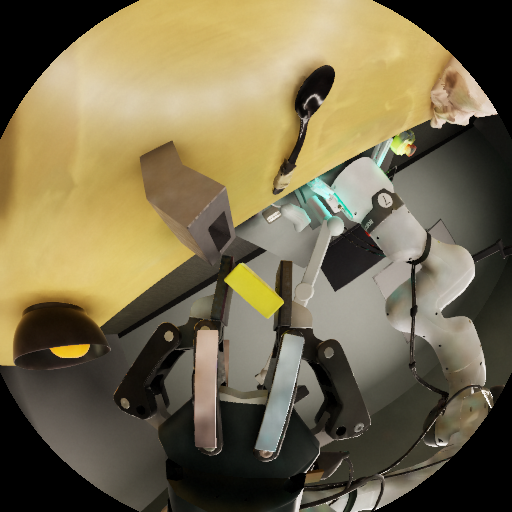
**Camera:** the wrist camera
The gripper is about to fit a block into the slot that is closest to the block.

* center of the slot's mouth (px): (221, 233)
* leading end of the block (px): (234, 269)
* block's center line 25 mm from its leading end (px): (268, 300)
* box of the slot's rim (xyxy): [207, 209, 231, 252]
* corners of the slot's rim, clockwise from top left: (224, 209), (231, 237), (218, 252), (207, 228)
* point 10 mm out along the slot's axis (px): (234, 242)
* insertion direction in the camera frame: [-0.82, -0.54, 0.19]
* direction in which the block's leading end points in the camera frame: [-0.73, -0.68, 0.05]
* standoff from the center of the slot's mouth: 21 mm
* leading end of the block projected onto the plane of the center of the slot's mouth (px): (205, 249)
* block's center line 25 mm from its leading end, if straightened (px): (272, 295)
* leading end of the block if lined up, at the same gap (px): (249, 252)
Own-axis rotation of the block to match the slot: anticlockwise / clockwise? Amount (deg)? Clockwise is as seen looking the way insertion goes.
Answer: clockwise, 14°
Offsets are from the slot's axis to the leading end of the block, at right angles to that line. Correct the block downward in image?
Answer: No
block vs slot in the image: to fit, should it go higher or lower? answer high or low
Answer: high
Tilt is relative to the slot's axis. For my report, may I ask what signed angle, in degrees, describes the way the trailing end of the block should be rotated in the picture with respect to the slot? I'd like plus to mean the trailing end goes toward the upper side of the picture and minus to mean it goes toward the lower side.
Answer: +9°
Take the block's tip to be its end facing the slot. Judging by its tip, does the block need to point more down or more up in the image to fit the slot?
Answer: down
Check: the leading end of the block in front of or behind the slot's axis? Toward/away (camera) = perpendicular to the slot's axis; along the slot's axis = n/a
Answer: in front
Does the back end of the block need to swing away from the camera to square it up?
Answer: No
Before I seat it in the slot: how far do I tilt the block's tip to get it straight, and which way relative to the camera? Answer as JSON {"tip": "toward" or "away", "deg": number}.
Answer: {"tip": "away", "deg": 8}
